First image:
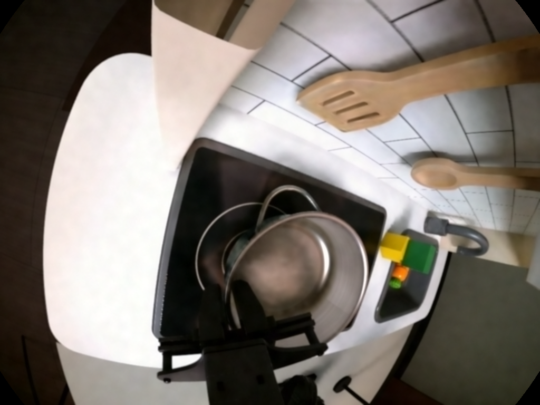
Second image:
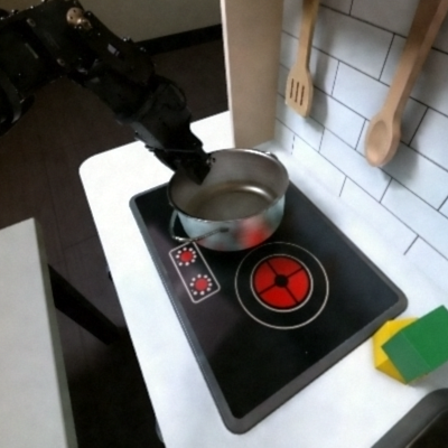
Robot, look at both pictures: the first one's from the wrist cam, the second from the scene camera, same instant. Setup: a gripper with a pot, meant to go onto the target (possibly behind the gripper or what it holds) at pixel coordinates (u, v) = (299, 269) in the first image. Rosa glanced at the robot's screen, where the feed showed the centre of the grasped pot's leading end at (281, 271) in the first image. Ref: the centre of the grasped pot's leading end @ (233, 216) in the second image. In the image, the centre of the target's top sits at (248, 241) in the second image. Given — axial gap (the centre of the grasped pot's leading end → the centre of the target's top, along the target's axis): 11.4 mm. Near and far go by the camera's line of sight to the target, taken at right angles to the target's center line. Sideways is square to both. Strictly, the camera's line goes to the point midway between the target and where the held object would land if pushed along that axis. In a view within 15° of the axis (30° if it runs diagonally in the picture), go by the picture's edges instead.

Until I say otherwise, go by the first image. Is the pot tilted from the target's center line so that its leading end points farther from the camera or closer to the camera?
farther
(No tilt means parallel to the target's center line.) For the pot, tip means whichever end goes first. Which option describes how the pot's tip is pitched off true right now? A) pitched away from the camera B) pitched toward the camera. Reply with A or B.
A
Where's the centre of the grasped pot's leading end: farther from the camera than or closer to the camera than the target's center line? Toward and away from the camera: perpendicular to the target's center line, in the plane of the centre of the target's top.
closer
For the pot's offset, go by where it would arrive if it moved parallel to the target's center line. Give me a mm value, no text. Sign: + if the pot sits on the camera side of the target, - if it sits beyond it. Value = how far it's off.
27.5
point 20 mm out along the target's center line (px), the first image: (311, 276)
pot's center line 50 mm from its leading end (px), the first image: (306, 292)
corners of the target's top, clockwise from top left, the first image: (197, 144), (385, 213), (350, 327), (159, 337)
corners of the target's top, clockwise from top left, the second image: (132, 198), (254, 149), (402, 299), (235, 423)
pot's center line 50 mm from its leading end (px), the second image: (227, 180)
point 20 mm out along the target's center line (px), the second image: (247, 230)
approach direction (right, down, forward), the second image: [0.01, 0.65, 0.76]
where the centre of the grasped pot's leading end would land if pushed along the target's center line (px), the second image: (234, 223)
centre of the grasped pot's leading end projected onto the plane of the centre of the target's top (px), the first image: (275, 267)
